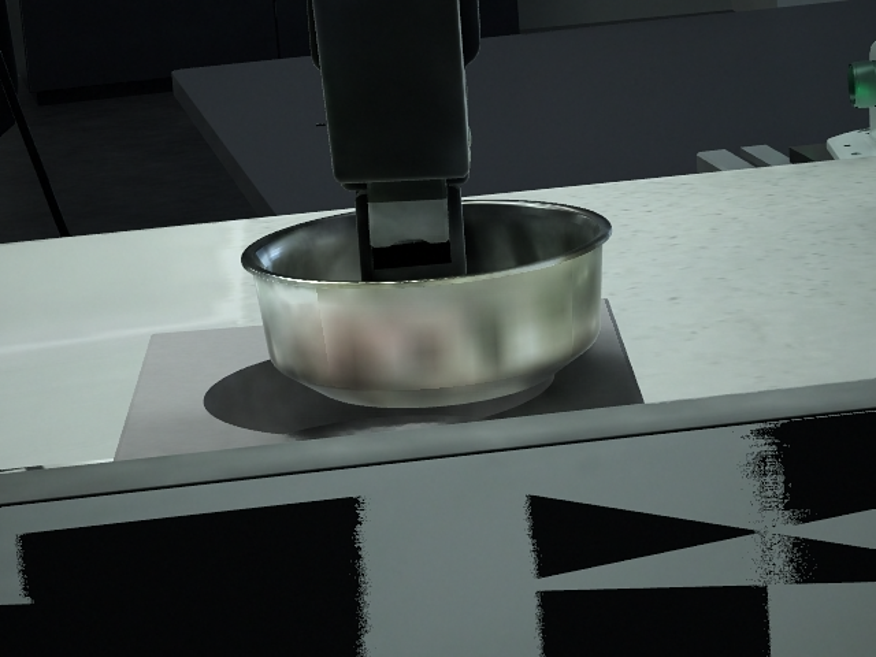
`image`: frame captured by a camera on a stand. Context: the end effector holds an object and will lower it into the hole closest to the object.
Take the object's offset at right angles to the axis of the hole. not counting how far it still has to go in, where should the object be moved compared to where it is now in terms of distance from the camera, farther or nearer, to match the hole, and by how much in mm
nearer, 2.6 mm

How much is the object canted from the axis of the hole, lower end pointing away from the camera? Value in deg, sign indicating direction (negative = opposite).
0

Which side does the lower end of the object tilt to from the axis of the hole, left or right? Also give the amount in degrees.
0 deg

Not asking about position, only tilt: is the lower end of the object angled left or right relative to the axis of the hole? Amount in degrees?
0 deg
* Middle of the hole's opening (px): (378, 384)
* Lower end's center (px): (437, 375)
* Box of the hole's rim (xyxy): [203, 338, 553, 436]
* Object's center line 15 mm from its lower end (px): (431, 307)
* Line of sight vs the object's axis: 75 deg
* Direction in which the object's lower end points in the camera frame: [0.08, 0.97, 0.24]

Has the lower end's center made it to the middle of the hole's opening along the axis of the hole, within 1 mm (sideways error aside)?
Yes
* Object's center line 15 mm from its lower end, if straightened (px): (432, 307)
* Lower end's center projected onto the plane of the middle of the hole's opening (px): (437, 376)
